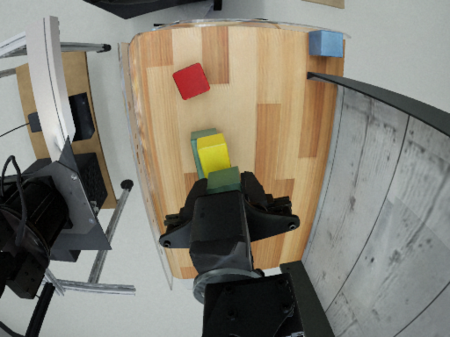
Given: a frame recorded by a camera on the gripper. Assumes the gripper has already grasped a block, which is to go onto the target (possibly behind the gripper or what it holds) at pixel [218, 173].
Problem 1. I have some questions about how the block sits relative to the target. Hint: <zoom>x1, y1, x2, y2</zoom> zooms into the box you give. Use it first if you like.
<zoom>150, 110, 280, 240</zoom>
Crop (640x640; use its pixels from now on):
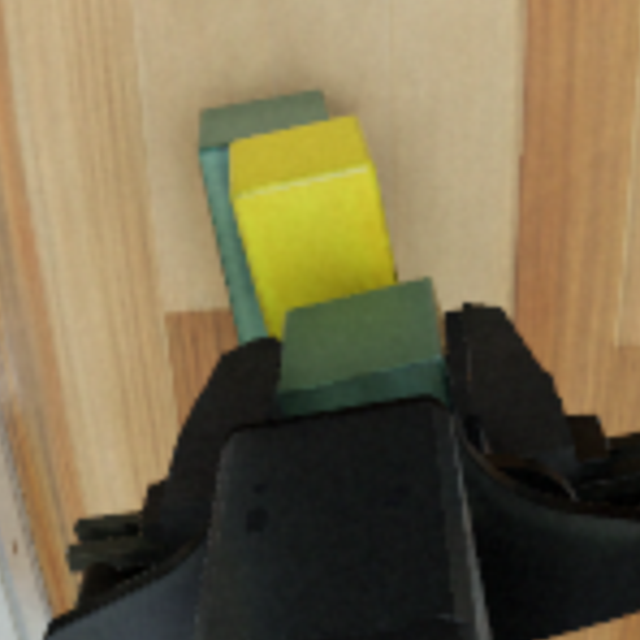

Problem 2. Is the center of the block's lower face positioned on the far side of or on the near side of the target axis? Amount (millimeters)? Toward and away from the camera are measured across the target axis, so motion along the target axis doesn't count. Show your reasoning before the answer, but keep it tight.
Leading end at [375, 355], target at [333, 313]
Gap along the axis ≈ 8.1 mm
Pushed straight on, it lands at [370, 334]
Its miss has a component of 28.8 px to the far side
Scale that way ≈ 4.32 px/mm
Offset = 28.8 / 4.32 = 6.7 mm
Final answer: 6.7 mm to the far side

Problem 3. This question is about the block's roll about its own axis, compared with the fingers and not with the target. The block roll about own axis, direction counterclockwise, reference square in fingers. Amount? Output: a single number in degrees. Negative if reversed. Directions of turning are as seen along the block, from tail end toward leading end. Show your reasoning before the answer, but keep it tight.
Across its leading end, its midline runs from [303, 371] to [448, 338]
Square in the fingers, that would run from [302, 367] to [449, 342]
So it's rolled about 4° counterclockwise
Final answer: +4

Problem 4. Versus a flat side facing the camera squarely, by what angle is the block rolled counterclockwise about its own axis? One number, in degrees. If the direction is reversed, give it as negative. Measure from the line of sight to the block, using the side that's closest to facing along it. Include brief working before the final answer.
Across its leading end, its midline runs from [303, 371] to [448, 338]
Square to the camera, that would run from [300, 357] to [450, 352]
So it's rolled about 13° counterclockwise
Final answer: +13

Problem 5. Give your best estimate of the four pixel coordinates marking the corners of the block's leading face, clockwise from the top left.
[282, 308], [431, 273], [464, 399], [323, 430]

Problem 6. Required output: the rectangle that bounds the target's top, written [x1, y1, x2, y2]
[227, 160, 427, 447]

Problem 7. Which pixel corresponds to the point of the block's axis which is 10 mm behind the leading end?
[376, 382]

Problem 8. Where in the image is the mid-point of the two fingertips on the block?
[374, 374]

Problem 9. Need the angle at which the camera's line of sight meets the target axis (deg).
29

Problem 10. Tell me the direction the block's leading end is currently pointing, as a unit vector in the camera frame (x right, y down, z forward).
[-0.01, -0.47, 0.88]

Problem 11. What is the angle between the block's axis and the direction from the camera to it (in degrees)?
31
